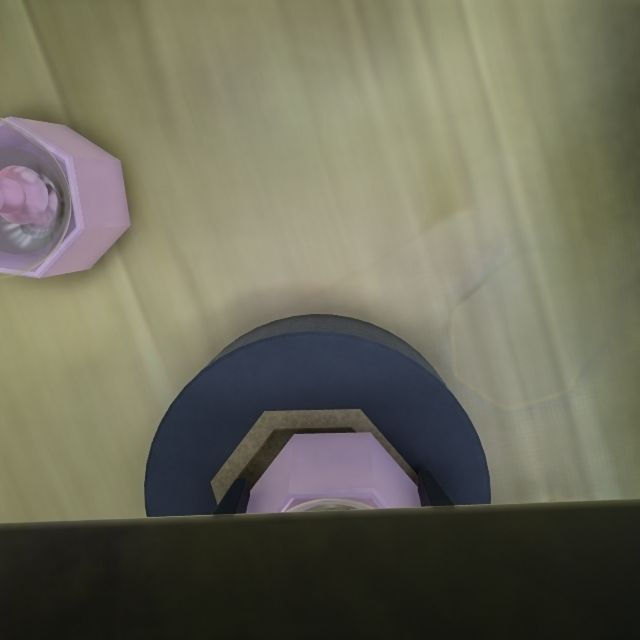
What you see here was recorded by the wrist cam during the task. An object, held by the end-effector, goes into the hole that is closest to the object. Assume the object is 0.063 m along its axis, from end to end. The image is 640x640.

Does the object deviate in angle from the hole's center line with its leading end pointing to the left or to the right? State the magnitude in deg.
1° left
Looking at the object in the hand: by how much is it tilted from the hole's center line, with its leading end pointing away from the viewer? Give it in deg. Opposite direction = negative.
1
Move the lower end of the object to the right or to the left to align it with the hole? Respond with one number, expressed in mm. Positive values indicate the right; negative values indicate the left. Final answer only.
-5.6
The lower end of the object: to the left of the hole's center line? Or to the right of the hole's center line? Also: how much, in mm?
5.6 mm right
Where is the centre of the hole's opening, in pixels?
[315, 502]
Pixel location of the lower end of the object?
[334, 505]
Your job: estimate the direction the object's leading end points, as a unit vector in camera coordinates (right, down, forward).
[0.02, -0.14, 0.99]
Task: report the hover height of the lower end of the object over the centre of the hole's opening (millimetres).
1.0
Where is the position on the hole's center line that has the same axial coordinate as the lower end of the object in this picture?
[315, 504]
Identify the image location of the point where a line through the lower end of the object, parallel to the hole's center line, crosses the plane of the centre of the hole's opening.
[334, 504]
